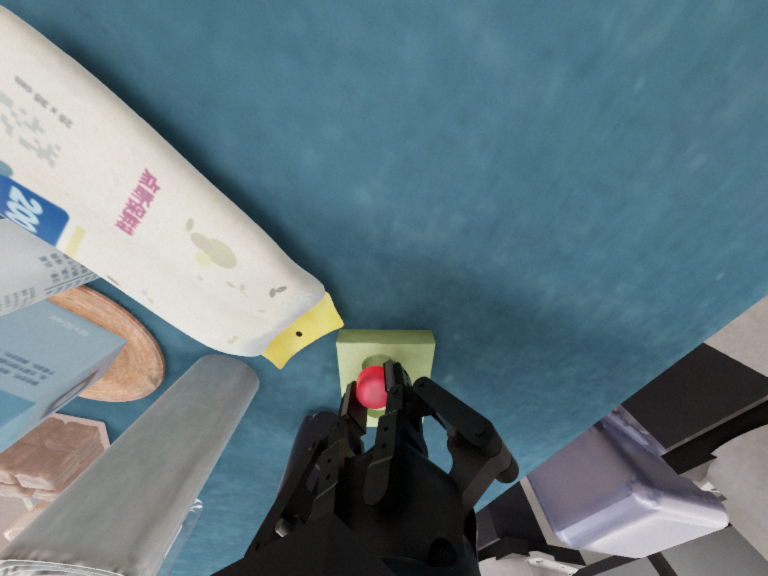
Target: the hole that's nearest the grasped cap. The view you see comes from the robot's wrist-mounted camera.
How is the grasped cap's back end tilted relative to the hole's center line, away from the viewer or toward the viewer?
Toward

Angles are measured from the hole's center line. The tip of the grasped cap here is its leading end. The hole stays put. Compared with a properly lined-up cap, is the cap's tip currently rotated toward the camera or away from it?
The tip is rotated 14° away from the camera.

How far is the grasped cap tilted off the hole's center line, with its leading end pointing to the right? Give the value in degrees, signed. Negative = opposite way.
-1
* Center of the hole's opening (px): (379, 367)
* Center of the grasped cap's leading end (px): (375, 381)
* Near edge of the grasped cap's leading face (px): (375, 365)
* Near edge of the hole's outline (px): (379, 354)
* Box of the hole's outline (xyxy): [361, 354, 396, 379]
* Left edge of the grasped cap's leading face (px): (357, 381)
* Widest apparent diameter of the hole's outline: 35 px
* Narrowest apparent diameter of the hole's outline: 25 px
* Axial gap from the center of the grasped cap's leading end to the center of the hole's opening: 0.018 m
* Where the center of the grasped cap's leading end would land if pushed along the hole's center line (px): (375, 365)
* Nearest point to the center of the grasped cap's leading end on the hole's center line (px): (379, 383)
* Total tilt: 14 deg
